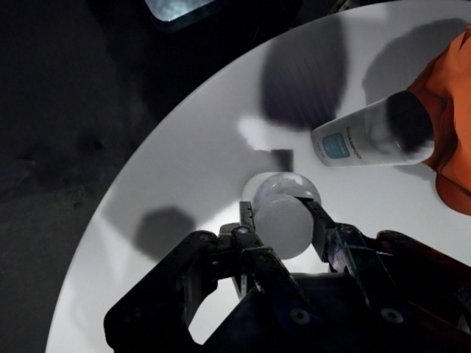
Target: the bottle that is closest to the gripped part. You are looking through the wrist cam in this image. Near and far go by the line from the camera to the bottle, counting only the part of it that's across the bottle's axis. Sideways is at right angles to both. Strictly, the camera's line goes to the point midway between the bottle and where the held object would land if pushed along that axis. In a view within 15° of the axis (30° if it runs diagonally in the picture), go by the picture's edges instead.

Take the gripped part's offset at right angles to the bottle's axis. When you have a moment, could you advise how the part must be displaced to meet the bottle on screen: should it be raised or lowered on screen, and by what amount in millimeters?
Raised, 11 mm
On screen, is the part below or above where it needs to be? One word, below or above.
below
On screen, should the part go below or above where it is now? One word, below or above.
above
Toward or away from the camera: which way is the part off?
Toward the camera
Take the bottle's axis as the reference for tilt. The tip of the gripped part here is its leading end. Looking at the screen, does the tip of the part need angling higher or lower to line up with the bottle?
Lower
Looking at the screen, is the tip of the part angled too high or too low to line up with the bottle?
Too high
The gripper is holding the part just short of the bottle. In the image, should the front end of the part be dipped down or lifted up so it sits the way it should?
down
